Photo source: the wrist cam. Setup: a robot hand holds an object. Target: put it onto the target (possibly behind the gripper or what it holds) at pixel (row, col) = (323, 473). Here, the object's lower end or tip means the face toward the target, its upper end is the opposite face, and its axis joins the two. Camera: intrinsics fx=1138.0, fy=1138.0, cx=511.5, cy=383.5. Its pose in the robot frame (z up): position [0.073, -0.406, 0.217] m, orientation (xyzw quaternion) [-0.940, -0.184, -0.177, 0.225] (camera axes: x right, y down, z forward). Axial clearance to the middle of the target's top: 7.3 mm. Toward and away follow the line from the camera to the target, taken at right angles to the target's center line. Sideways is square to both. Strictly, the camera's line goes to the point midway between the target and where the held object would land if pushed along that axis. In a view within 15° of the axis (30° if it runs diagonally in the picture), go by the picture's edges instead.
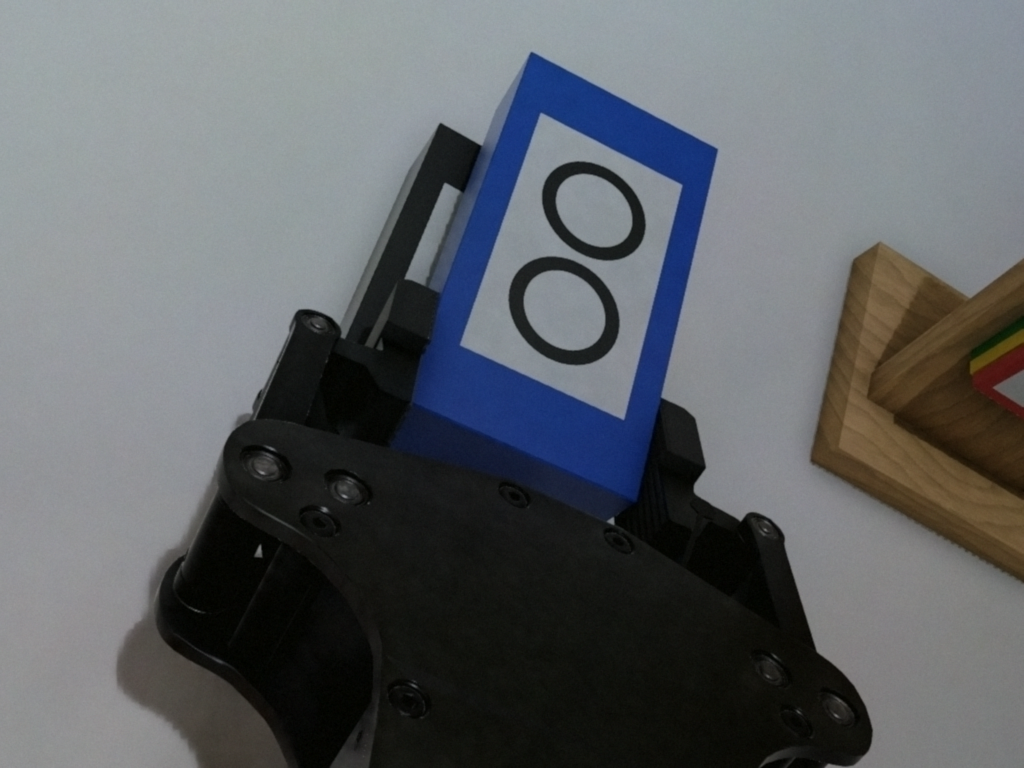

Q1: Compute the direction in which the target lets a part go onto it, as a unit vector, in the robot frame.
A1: [0.00, 0.00, -1.00]
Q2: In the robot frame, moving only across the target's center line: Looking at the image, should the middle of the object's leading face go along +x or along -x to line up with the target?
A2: -x
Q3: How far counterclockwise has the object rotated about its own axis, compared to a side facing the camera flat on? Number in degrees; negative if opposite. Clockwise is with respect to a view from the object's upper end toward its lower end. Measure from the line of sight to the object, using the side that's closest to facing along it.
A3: 19
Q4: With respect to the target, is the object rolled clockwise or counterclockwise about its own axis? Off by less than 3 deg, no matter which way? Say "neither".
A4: neither
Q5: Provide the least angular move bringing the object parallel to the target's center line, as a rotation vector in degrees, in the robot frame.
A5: [1, 3, 0]
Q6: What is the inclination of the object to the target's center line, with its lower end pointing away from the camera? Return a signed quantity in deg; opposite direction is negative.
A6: 0
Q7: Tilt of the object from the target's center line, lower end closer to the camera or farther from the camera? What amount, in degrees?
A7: 0 deg
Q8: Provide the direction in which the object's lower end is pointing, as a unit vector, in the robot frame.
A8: [0.05, -0.02, -1.00]
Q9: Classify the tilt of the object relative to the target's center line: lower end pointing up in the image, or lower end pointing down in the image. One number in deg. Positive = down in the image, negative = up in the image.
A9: 3
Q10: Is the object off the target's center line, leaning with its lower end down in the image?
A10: Yes
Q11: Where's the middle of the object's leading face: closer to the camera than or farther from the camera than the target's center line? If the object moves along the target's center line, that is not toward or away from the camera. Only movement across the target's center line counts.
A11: Farther
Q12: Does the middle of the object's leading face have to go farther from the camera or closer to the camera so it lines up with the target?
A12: Closer
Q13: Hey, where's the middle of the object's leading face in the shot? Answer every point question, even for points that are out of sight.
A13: [538, 307]
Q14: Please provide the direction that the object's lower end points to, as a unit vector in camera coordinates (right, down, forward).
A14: [-0.37, 0.40, 0.84]
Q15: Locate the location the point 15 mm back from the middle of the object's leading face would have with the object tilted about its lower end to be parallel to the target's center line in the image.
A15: [572, 274]
